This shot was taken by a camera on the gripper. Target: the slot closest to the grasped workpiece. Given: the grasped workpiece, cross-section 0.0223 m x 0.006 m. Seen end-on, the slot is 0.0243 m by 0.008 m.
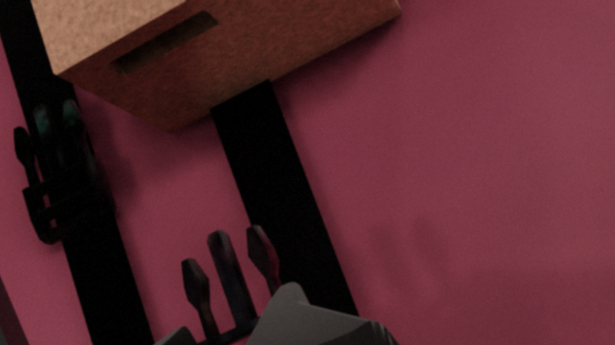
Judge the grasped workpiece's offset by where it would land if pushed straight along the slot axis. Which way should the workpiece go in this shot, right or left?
It should go right.
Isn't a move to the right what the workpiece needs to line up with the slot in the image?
Yes
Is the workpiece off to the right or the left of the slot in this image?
The left
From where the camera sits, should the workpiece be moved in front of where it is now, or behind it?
in front
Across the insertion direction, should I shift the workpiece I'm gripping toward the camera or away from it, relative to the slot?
I should shift it toward the camera.
